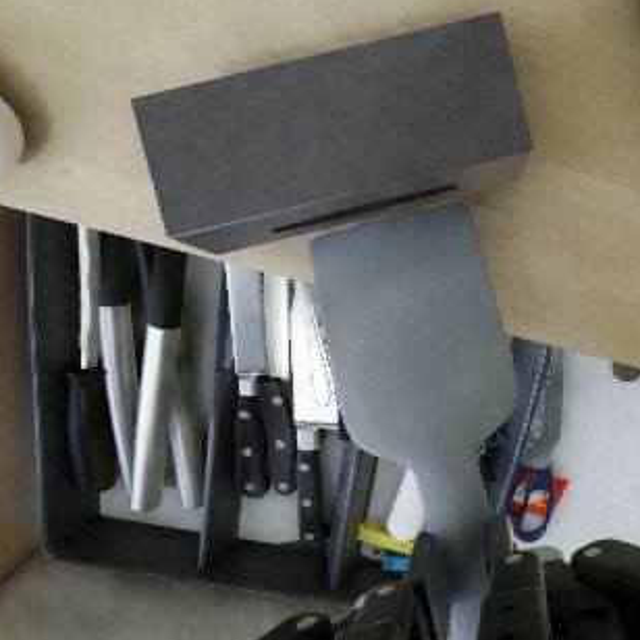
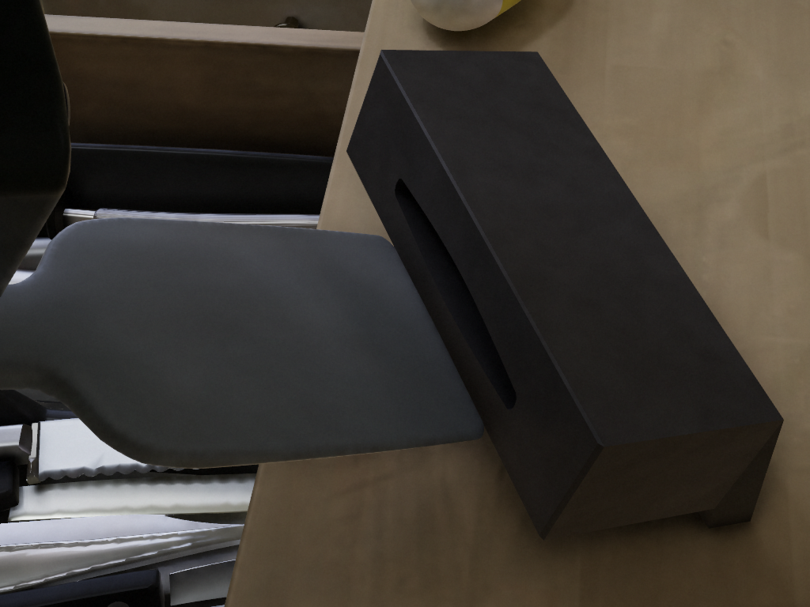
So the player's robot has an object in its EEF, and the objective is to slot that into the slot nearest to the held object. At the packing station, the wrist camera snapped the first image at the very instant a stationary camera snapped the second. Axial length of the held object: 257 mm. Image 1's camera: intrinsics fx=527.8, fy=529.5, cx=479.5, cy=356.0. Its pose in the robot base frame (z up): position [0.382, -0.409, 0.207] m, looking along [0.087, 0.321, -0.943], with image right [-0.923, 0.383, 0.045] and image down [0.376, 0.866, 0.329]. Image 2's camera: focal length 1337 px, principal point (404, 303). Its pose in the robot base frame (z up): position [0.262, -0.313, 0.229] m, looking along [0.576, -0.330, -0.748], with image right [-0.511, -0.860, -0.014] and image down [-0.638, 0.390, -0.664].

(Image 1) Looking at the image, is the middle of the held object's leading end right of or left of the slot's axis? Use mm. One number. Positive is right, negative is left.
5.4

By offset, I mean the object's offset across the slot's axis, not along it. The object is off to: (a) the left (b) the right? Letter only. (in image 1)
b

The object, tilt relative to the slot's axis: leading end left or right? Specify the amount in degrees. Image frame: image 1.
0°

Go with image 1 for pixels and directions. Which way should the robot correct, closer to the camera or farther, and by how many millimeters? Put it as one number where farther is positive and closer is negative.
-7.0 mm

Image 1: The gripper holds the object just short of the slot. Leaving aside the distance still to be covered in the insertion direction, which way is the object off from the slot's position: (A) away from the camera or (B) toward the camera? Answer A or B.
A

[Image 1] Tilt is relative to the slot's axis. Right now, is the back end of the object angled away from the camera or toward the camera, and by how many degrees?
Toward the camera, 6 degrees

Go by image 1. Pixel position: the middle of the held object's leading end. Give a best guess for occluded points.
(386, 219)

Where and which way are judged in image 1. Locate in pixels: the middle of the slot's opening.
(366, 208)

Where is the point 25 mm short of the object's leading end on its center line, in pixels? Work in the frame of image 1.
(404, 291)

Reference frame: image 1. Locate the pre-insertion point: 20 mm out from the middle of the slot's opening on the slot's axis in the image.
(382, 270)

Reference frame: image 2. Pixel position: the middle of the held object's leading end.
(437, 330)

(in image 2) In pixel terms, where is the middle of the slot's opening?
(451, 286)

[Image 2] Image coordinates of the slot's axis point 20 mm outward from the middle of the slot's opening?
(360, 293)

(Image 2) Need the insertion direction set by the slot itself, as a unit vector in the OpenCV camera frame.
[0.89, -0.07, 0.46]

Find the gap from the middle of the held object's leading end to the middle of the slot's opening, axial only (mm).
2.7 mm

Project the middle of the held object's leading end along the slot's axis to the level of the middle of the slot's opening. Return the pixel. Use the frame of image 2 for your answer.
(448, 329)

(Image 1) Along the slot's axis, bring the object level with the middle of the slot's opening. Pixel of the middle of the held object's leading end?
(384, 211)

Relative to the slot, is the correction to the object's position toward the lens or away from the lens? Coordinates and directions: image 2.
Toward the lens

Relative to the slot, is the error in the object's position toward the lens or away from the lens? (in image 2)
Away from the lens
